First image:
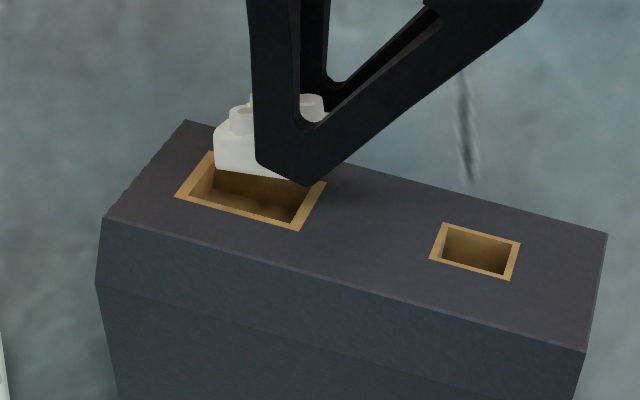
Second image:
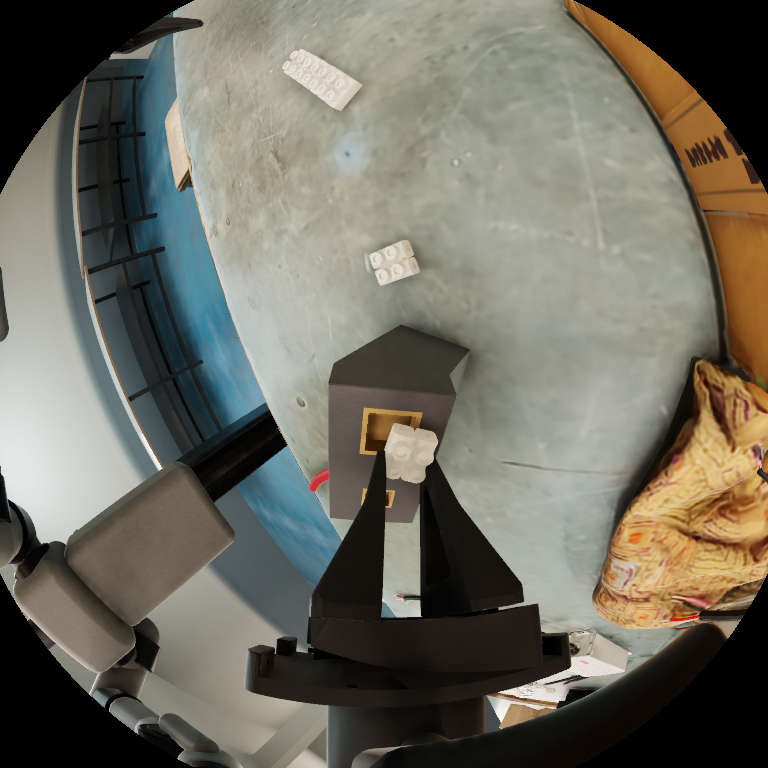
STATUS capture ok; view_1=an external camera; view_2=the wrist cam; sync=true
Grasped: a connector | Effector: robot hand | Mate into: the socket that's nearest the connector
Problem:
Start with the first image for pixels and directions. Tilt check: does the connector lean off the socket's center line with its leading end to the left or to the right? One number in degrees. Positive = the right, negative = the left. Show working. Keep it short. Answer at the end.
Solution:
Leading end at [279, 161]
10 mm back along its center line: [277, 122]
If it were straight, that would be at [285, 124]
The difference has a component of 8.8 px to the left
At about 4.24 px/mm, that's 8.8 / 4.24 = 2.1 mm
Its tail end leans asin(2.1 / 10) = 12° that way, so its leading end points to the right
Answer: 12
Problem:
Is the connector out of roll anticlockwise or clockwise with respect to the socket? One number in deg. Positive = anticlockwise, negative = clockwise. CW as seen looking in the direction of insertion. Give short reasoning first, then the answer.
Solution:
Across its leading end, its midline runs from [235, 155] to [324, 168]
Matched to the socket, that would run from [232, 158] to [327, 164]
So it's rolled about 10° clockwise
Answer: -10
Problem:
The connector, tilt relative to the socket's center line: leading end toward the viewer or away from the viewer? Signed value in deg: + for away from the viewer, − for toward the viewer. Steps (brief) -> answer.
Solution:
Leading end at [279, 161]
10 mm back along its center line: [277, 122]
If it were straight, that would be at [285, 124]
The difference has a component of 0.8 px away from the viewer
At about 1.83 px/mm, that's 0.8 / 1.83 = 0.4 mm
Its tail end leans asin(0.4 / 10) = 2° that way, so its leading end points toward the viewer
Answer: -2
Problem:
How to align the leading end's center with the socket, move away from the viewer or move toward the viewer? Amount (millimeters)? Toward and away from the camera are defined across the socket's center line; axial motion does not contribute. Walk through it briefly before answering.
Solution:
The first image: leading end at [279, 161], socket at [252, 189]
The second image: leading end at [406, 447], socket at [389, 434]
Let g be the gap along the axis, d the offset away from the first image's camera, and s the offset to the right in the first image
s ≈ 5.2 mm
In the first image it looks 7.6 mm out along the axis: 0.88 g + 0.47 d = 7.6
In the second image it looks 7.9 mm across the axis (right is positive): 1.0 d + 0.05 s = 7.9
Solving: g = 4.6 mm, d = 7.6 mm
Answer: 7.6 mm toward
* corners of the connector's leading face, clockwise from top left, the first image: [215, 171], [253, 139], [341, 151], [306, 185]
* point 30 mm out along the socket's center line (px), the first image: [271, 74]
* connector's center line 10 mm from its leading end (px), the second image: [408, 459]
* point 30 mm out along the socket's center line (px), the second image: [390, 484]
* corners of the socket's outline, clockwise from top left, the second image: [368, 412], [416, 416], [407, 453], [364, 450]
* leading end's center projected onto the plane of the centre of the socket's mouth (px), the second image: [405, 441]
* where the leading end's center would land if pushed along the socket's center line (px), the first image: [276, 178]
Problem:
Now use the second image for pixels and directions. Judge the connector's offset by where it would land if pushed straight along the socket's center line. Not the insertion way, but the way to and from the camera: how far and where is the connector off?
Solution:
5.1 mm too far from the camera
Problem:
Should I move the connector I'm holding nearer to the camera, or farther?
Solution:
I should move it nearer.
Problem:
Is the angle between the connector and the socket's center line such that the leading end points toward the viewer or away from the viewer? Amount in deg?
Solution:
12 degrees away
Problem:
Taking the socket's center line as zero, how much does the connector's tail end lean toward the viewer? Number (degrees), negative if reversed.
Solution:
12
